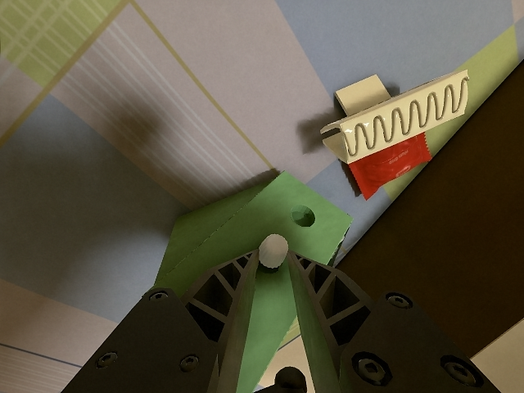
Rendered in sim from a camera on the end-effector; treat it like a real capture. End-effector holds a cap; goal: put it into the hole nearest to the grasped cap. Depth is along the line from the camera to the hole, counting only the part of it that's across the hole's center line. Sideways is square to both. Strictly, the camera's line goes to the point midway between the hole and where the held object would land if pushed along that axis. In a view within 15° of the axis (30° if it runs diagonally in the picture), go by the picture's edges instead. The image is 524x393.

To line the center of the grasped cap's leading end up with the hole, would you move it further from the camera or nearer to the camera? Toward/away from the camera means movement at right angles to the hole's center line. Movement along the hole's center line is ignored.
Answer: Nearer

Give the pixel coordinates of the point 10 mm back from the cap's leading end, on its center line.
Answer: [275, 246]

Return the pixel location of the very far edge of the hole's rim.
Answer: [275, 246]

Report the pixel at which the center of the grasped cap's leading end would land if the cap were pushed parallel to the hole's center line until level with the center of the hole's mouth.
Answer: [270, 255]

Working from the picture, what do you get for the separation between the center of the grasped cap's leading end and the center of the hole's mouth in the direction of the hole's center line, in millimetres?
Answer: 2.1

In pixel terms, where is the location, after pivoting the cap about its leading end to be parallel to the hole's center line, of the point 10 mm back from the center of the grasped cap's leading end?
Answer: [275, 247]

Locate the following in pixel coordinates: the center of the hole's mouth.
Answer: [268, 258]
